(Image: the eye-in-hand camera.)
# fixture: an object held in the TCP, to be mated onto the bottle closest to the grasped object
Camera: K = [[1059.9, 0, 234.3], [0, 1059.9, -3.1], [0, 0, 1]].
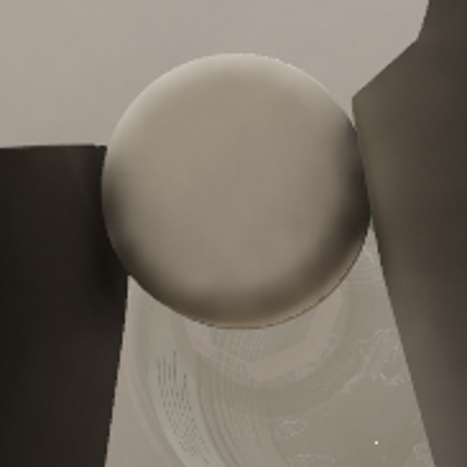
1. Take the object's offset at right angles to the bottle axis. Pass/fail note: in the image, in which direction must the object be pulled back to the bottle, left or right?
Left
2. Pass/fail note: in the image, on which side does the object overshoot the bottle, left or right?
Right
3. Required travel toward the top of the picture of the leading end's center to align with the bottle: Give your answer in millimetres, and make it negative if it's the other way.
-4
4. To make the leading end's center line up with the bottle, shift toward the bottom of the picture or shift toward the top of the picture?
Down
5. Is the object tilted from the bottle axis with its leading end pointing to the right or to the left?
Left
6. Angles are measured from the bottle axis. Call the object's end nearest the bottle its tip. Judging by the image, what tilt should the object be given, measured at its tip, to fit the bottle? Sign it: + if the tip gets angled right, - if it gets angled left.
3.7°
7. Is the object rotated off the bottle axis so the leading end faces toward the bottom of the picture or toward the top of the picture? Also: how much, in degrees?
Up, 5.7 deg
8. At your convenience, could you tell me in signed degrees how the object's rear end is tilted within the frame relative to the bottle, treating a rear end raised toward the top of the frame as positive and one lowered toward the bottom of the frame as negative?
-5.7°
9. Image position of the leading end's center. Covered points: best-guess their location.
[243, 196]
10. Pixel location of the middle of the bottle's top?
[253, 287]
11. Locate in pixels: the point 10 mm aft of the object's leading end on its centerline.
[231, 182]
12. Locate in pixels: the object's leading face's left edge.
[119, 201]
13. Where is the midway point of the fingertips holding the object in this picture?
[227, 158]
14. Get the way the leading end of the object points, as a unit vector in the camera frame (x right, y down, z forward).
[0.13, 0.32, 0.94]
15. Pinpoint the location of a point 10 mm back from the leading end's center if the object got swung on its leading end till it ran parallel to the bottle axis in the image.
[225, 173]
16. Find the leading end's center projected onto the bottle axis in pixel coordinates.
[195, 235]
